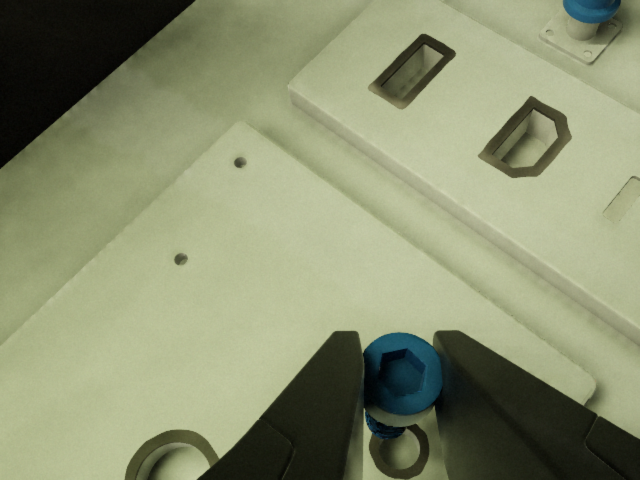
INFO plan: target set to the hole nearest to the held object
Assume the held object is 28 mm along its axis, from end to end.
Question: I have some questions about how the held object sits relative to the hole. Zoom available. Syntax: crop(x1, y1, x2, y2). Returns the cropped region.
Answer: crop(330, 340, 470, 480)
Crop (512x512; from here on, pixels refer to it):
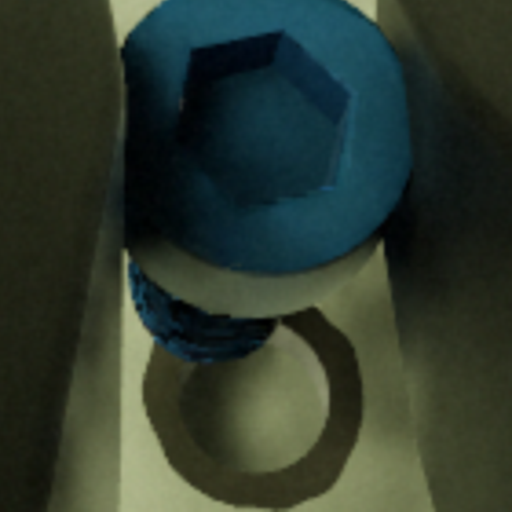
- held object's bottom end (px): (208, 281)
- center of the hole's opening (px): (253, 393)
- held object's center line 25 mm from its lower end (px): (255, 139)
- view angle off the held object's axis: 14.3°
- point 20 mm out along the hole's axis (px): (259, 341)
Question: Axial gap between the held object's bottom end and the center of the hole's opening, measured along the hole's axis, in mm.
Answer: Can't tell exactly from nearly end-on: about 11 to 27 mm. A side view would help.
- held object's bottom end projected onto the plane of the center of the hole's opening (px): (208, 342)
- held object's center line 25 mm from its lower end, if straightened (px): (207, 177)
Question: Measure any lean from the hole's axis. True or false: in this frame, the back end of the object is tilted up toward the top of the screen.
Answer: True
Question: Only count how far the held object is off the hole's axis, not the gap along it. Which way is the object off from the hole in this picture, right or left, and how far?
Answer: Left, 2.5 mm
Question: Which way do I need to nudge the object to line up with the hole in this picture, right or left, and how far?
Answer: Right, 2.5 mm
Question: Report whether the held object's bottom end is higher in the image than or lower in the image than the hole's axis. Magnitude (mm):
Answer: higher, 2.9 mm
